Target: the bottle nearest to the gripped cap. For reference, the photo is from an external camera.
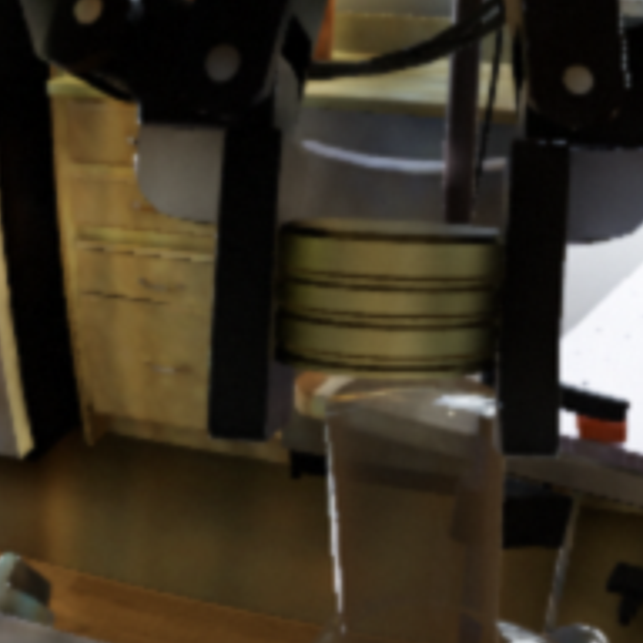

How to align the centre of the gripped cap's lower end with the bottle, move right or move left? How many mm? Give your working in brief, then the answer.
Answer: Lower end at [388, 355], bottle at [415, 407]
Gap along the axis ≈ 9.1 mm
Pushed straight on, it lands at [388, 418]
Its miss has a component of 27.2 px left
Scale that way ≈ 7.41 px/mm
Offset = 27.2 / 7.41 = 3.7 mm
So: Right, 3.7 mm
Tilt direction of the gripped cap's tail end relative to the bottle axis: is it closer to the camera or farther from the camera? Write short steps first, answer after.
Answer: If it were straight, the gripped cap would be seen about 66° from end-on
It's seen about 79° from end-on
Its tail end leans 79 - 66 = 13° farther from the camera, so its lower end points closer to the camera
So: Farther
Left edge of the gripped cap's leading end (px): [269, 351]
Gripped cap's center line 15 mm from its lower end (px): [393, 238]
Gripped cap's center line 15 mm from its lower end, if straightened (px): [389, 244]
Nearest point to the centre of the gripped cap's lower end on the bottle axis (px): [416, 346]
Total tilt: 14 degrees
